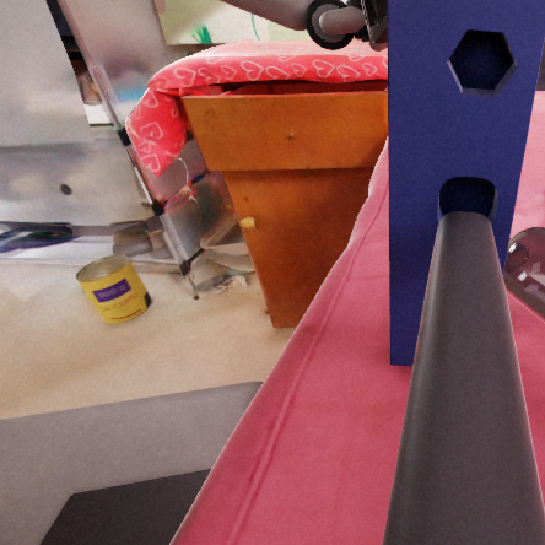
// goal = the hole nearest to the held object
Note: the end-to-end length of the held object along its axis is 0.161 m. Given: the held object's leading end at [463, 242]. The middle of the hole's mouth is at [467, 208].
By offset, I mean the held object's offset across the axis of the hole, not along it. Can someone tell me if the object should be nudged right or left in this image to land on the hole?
It should be nudged right.
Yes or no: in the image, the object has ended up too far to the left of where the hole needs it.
Yes
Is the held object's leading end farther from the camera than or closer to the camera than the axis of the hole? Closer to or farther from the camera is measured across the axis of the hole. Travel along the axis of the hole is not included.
Farther
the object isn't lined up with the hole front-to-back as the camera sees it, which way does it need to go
forward, toward the camera
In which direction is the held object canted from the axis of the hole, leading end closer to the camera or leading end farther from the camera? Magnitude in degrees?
14° farther
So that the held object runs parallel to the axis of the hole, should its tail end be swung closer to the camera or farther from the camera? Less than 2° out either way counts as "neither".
Farther
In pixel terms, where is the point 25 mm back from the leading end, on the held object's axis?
[464, 270]
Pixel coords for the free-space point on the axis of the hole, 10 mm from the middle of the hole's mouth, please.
[467, 221]
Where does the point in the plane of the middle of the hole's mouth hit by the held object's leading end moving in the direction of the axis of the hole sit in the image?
[463, 225]
